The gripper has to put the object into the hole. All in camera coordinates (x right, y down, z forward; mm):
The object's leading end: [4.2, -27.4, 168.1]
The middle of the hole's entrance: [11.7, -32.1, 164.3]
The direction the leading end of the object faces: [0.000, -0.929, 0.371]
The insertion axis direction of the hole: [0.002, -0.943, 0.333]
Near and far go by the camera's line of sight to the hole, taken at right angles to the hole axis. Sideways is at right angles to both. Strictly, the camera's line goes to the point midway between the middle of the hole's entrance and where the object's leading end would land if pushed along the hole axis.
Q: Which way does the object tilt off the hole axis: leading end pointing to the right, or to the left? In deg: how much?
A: 0°
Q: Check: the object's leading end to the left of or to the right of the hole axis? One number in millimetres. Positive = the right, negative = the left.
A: -7.7
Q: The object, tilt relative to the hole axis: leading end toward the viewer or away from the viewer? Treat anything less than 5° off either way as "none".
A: none
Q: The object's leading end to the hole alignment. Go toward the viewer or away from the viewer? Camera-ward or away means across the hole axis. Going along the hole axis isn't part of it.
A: Toward
